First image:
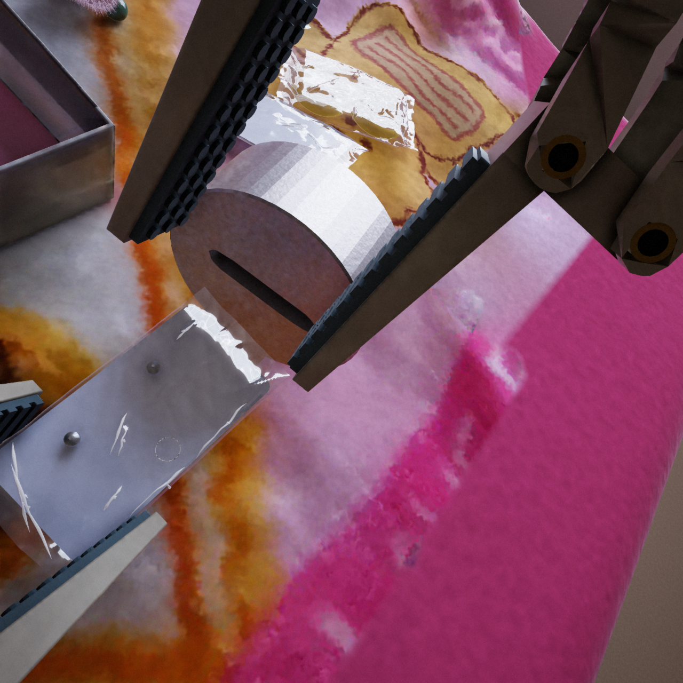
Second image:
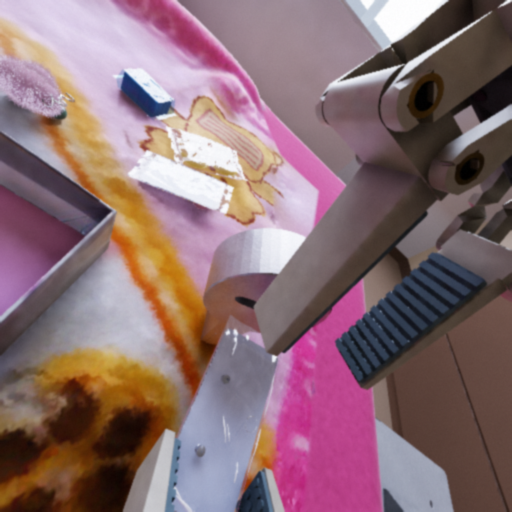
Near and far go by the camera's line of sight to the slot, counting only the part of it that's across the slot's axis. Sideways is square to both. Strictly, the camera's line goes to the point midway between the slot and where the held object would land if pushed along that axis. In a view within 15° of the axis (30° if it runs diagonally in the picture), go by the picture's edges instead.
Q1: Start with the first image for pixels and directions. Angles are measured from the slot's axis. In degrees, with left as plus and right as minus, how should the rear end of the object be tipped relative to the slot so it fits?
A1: -9.5°
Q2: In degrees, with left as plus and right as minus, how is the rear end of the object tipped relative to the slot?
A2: +9.5°
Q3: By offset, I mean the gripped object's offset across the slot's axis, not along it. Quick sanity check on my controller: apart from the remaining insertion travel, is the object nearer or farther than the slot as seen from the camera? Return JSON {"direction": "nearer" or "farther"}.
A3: {"direction": "farther"}
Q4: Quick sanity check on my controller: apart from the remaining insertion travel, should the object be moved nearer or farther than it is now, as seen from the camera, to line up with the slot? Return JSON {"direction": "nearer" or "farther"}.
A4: {"direction": "nearer"}
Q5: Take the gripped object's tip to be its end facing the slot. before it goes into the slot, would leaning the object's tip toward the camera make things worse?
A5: yes
